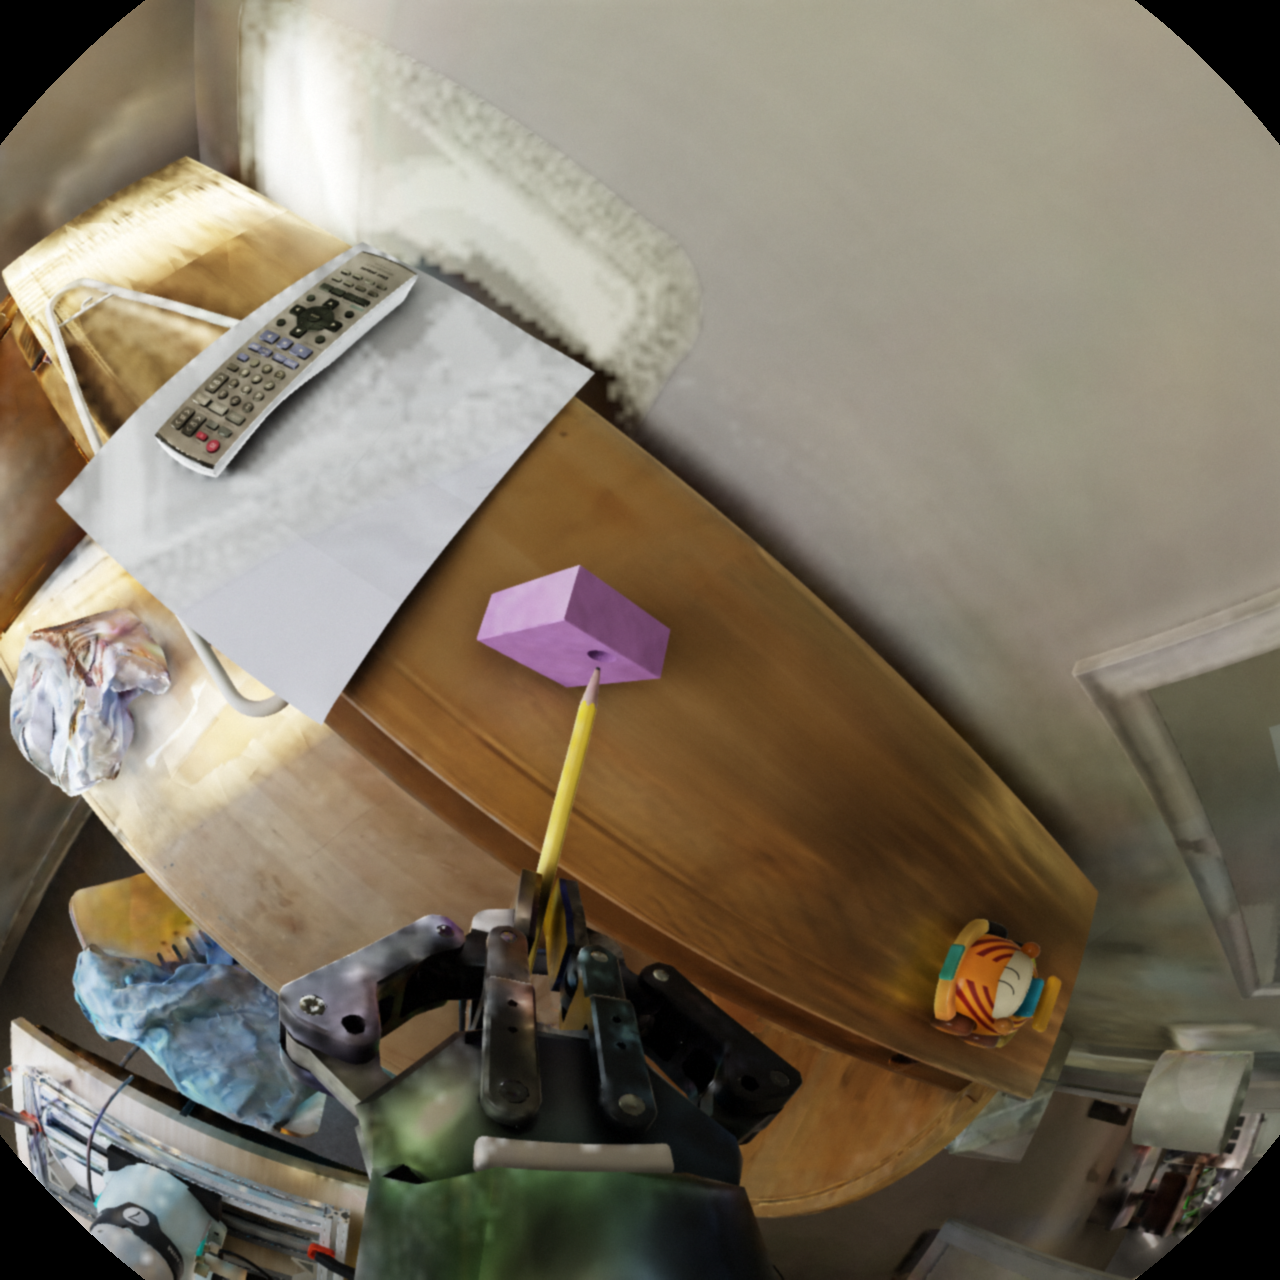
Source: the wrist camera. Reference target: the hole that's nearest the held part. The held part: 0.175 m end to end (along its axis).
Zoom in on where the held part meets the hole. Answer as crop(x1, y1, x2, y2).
crop(530, 610, 640, 720)
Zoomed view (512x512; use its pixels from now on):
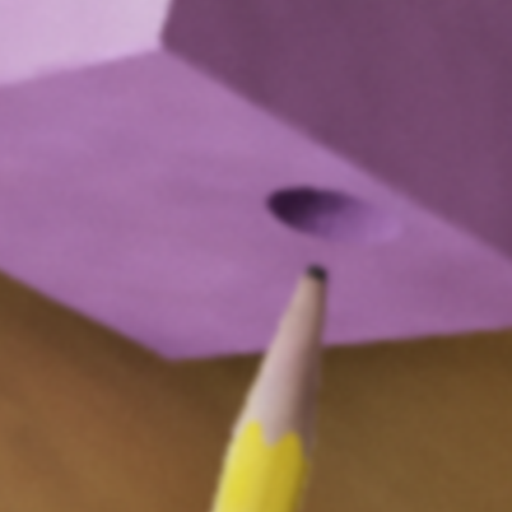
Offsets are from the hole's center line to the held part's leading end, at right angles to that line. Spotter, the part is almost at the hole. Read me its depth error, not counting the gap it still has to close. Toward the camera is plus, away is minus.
+2.4 mm
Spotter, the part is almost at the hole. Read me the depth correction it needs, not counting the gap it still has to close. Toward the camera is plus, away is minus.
-2.4 mm
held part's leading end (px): (318, 265)
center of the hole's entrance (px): (333, 216)
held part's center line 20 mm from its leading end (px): (259, 484)
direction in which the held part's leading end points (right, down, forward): [0.22, -0.90, 0.38]
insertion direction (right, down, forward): [0.20, -0.90, 0.39]
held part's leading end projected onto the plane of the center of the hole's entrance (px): (333, 206)
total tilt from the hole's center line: 1.4 deg
